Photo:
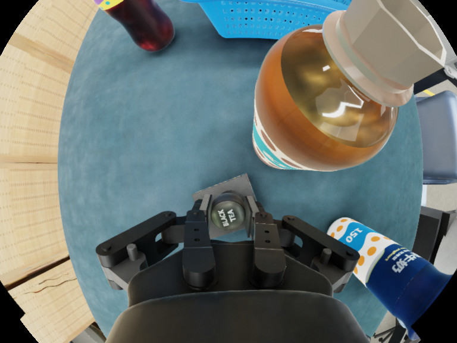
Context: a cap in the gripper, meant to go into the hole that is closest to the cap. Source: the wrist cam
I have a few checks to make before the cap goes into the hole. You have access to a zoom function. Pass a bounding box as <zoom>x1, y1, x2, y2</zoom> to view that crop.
<zoom>170, 150, 270, 250</zoom>
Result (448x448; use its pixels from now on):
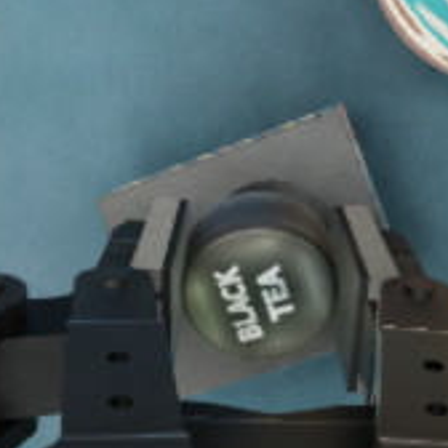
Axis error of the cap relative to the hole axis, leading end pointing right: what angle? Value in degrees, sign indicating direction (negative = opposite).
-7
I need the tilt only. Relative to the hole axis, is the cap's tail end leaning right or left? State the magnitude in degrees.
7 degrees right
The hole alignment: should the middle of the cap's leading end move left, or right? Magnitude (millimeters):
1 mm right
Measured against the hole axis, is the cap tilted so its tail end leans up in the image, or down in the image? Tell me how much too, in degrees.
12 degrees down
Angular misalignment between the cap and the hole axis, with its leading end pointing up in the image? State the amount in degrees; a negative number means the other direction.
+12
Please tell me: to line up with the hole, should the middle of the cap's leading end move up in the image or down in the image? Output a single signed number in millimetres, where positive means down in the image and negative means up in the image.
+2
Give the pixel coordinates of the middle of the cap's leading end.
(259, 260)
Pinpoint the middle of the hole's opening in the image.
(272, 248)
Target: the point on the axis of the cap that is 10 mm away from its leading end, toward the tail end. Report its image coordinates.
(259, 282)
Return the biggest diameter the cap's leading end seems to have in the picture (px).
148
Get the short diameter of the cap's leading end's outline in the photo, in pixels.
133
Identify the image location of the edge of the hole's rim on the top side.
(272, 179)
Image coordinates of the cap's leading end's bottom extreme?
(258, 324)
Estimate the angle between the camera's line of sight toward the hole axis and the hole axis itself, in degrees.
13
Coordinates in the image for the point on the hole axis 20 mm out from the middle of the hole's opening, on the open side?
(262, 269)
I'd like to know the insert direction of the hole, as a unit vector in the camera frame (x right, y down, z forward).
[0.12, -0.02, 0.99]
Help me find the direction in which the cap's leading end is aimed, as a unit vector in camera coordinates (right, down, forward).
[-0.01, -0.23, 0.97]
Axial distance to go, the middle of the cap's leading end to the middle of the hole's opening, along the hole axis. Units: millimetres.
Can't tell exactly from nearly end-on: about 15 to 34 mm. A side view would help.
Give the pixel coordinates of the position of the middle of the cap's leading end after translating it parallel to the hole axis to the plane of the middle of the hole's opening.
(269, 241)
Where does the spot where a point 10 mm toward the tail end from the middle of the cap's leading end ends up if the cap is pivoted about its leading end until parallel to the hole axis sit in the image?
(252, 272)
